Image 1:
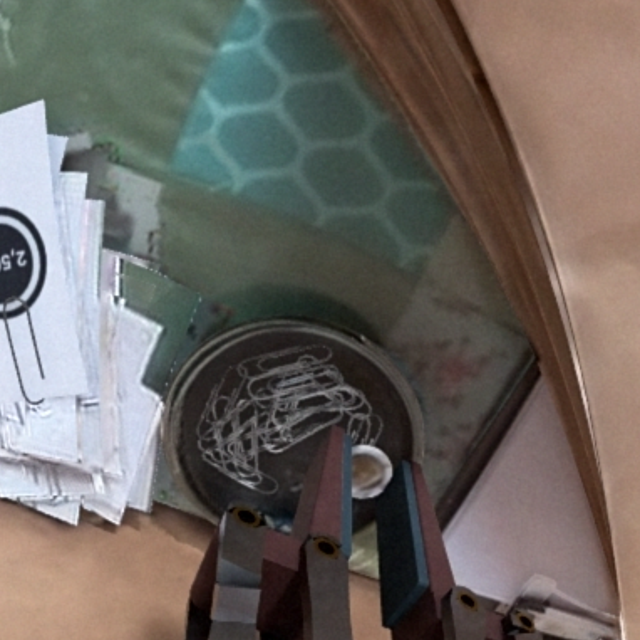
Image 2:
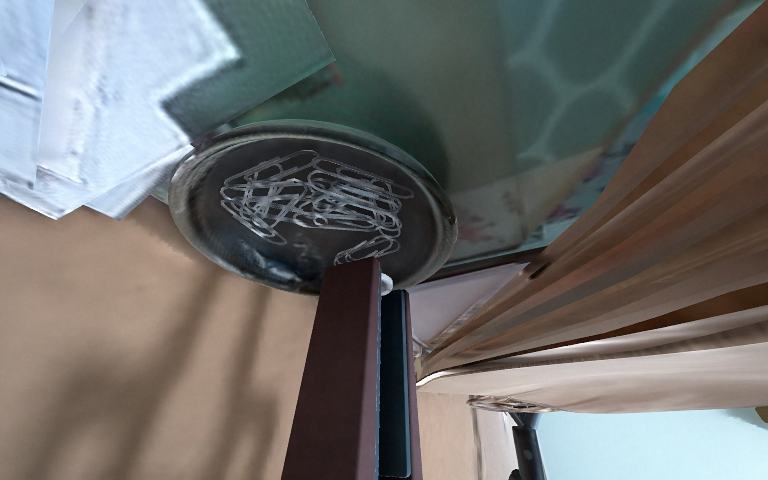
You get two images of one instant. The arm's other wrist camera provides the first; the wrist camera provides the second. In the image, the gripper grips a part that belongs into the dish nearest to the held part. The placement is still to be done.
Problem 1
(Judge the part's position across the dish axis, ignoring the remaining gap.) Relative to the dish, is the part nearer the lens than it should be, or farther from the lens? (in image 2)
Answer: Farther
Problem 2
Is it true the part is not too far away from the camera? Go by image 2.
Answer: No
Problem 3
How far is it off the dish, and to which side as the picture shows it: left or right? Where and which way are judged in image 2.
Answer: 17.8 mm to the right
